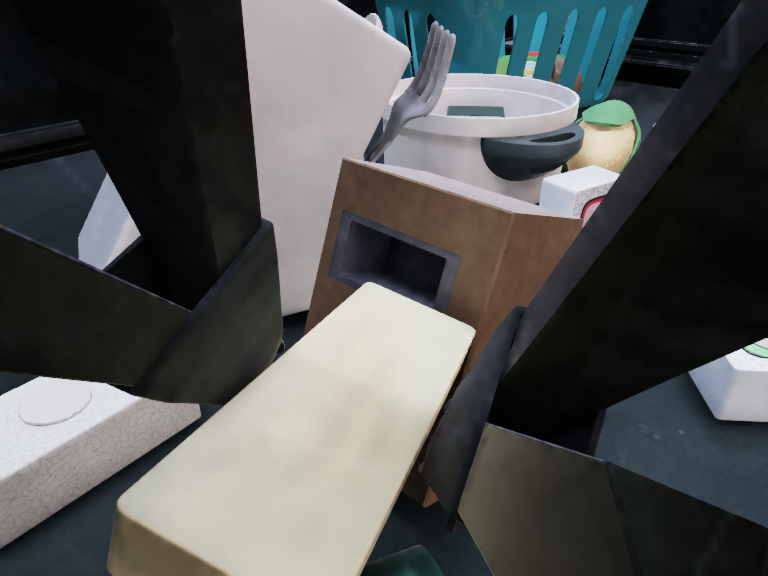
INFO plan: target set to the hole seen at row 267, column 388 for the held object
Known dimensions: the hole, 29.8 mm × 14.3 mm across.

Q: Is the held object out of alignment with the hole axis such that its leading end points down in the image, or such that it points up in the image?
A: Up
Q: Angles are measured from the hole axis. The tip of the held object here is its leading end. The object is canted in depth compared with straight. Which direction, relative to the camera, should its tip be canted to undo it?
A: Toward the camera
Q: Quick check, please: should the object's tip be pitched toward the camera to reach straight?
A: Yes
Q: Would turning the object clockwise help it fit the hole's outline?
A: No.
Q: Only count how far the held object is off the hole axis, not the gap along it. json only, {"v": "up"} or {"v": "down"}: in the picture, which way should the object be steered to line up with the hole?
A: {"v": "up"}
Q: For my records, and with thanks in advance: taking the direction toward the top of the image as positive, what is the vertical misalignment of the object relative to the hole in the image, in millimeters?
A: -13.1 mm
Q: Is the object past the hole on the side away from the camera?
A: No
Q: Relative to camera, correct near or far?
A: Far
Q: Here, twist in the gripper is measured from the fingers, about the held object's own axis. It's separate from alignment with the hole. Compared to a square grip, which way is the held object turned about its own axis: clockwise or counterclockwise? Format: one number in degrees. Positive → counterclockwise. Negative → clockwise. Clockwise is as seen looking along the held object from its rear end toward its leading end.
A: 0
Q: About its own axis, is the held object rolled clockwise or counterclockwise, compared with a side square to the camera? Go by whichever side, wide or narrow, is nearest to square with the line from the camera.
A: Counterclockwise
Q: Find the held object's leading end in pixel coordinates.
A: [414, 323]
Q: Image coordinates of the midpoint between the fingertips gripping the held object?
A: [352, 399]
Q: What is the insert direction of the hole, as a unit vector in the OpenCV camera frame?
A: [0.64, -0.05, 0.77]
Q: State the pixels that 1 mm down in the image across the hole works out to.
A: 4.2
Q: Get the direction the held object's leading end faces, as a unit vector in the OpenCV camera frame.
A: [0.33, -0.32, 0.89]
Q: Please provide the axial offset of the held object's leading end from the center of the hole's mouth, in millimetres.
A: 7.8
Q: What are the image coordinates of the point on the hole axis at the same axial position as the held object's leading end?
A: [366, 267]
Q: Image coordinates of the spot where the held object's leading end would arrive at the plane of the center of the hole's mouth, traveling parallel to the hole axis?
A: [435, 319]
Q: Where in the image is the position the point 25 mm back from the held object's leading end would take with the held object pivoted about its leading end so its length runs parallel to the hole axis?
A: [332, 336]
